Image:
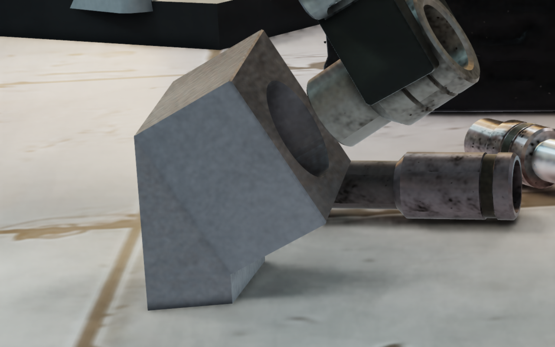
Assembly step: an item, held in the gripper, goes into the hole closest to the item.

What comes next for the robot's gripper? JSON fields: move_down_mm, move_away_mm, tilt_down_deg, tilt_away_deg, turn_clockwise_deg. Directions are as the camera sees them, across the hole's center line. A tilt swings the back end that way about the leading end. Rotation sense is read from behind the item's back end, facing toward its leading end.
{"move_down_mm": -0.8, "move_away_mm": 2.7, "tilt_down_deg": 4, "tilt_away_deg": 1, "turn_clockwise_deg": 0}
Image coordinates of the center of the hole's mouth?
[298, 128]
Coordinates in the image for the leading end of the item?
[330, 113]
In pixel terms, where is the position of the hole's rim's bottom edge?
[324, 176]
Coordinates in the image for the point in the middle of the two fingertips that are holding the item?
[417, 76]
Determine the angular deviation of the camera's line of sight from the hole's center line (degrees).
70°
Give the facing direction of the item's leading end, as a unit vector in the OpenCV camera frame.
[-0.77, 0.51, 0.39]
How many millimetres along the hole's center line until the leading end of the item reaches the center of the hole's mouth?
11.9 mm
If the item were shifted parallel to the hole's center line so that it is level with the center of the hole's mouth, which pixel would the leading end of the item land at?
[296, 132]
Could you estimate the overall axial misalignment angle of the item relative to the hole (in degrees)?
5°
